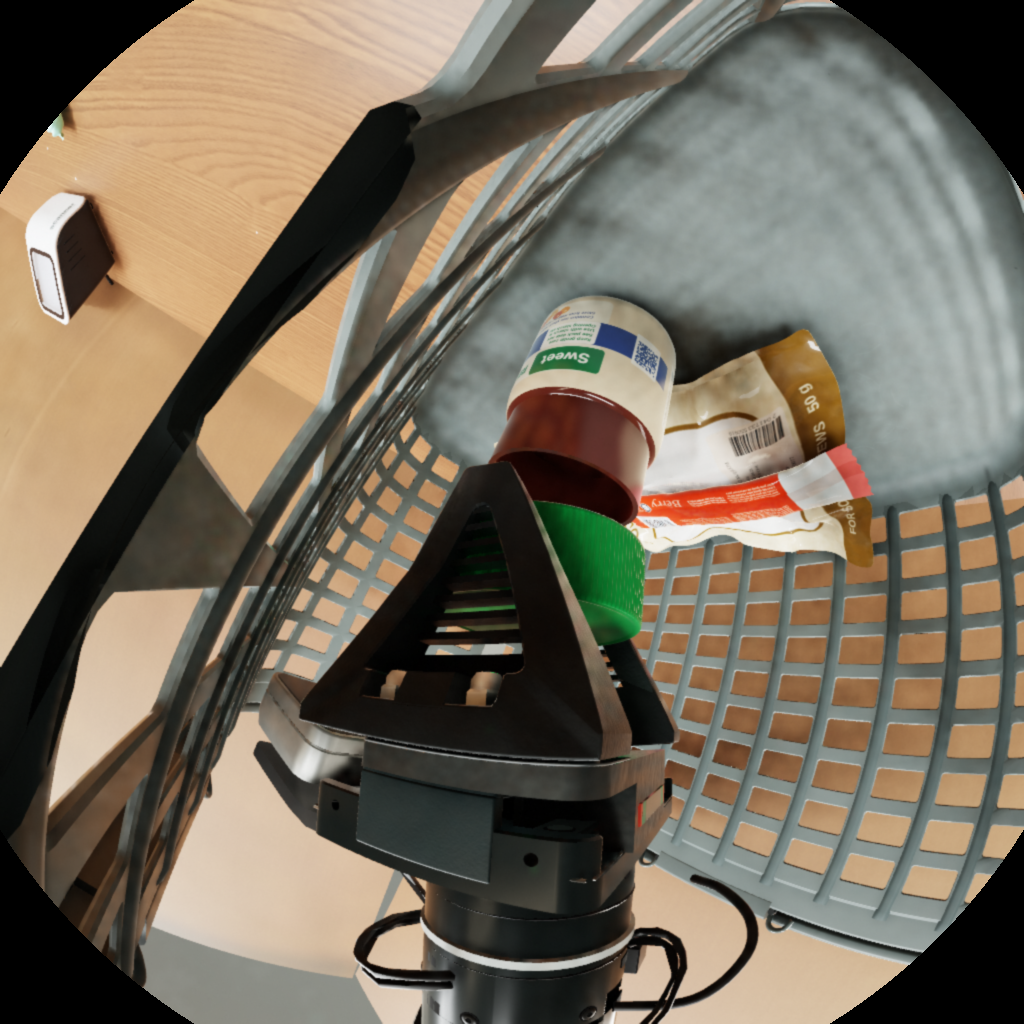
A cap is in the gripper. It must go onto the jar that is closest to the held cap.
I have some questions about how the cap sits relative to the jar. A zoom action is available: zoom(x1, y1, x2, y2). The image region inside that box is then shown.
zoom(340, 300, 720, 680)
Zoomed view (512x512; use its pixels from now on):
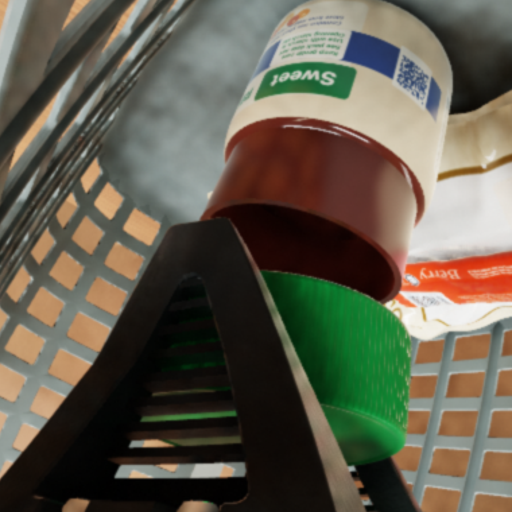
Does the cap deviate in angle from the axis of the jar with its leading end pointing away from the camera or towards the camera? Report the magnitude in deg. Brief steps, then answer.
If it were straight, the cap would be seen about 74° from end-on
It's seen about 66° from end-on
Its tail end leans 74 - 66 = 8° towards the camera, so its leading end points away from the camera
=> 8° away
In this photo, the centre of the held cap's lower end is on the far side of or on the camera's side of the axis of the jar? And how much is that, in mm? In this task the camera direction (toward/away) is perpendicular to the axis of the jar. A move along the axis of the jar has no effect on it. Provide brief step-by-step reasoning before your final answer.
Leading end at (272, 341), jar at (297, 262)
Gap along the axis ≈ 26.1 mm
Pushed straight on, it lands at (304, 250)
Its miss has a component of 12.9 px towards the camera
Scale that way ≈ 1.6 px/mm
Offset = 12.9 / 1.6 = 8.1 mm
=> 8.1 mm to the camera's side
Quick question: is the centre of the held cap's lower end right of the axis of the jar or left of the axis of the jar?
Right
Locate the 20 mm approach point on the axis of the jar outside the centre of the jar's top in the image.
(274, 327)
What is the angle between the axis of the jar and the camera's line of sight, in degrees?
65
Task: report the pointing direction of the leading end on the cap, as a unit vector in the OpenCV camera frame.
[0.14, -0.86, 0.48]
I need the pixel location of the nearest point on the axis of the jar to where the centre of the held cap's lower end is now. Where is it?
(266, 348)
